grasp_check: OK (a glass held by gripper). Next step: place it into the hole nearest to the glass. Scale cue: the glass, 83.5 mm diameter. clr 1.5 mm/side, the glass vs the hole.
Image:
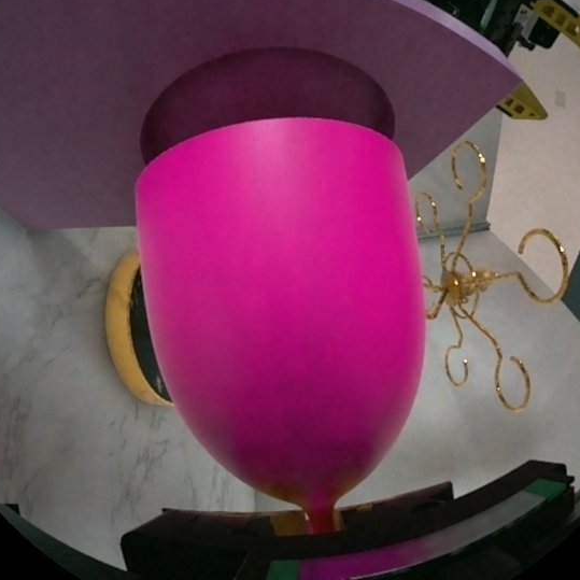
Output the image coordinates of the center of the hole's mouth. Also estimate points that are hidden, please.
[269, 155]

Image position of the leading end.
[270, 192]

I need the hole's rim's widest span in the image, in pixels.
256 px

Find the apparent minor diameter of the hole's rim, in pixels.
161 px

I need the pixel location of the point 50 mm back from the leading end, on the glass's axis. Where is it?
[293, 351]

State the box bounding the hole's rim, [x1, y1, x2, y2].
[140, 46, 394, 209]

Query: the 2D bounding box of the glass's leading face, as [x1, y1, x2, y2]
[135, 115, 402, 225]

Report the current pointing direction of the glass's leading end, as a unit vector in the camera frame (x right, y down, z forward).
[-0.14, -0.98, 0.17]

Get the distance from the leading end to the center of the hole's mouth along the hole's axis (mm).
13.9 mm

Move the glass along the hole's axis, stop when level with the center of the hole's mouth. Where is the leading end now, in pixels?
[267, 157]

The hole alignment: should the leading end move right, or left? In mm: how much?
right, 1.0 mm

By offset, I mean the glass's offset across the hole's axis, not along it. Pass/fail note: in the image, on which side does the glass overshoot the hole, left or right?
Left

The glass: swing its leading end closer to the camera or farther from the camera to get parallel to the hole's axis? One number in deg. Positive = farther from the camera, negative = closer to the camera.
8.9

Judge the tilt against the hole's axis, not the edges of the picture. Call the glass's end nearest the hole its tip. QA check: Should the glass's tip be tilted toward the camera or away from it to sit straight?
The tip should be tilted 8.9° away from the camera.

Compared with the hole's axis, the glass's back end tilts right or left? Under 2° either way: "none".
none
